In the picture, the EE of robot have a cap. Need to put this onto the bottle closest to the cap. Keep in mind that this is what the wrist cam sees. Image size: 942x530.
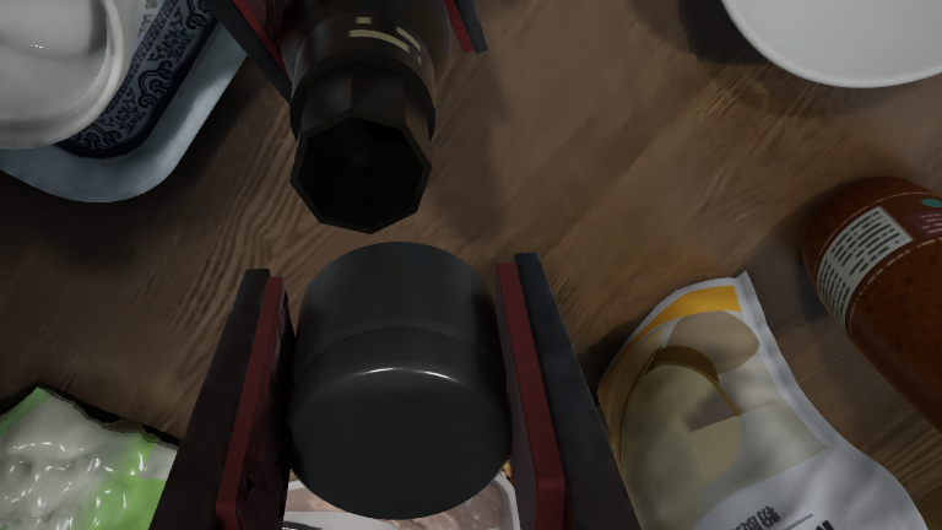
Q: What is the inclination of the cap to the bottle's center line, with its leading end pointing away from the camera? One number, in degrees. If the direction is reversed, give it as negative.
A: 0
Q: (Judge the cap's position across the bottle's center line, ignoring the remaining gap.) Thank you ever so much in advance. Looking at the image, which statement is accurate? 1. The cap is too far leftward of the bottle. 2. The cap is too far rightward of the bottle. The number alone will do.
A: 2
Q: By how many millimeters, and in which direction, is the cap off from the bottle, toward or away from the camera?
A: 10.3 mm away from the camera
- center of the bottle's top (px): x=360, y=175
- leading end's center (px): x=398, y=324
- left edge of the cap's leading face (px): x=299, y=323
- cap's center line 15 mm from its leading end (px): x=399, y=389
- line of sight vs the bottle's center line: 28°
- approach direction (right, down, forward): [-0.09, -0.57, 0.82]
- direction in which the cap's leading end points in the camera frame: [-0.08, -0.57, 0.82]
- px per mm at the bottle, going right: 5.6
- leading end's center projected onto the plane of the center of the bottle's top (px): x=396, y=223
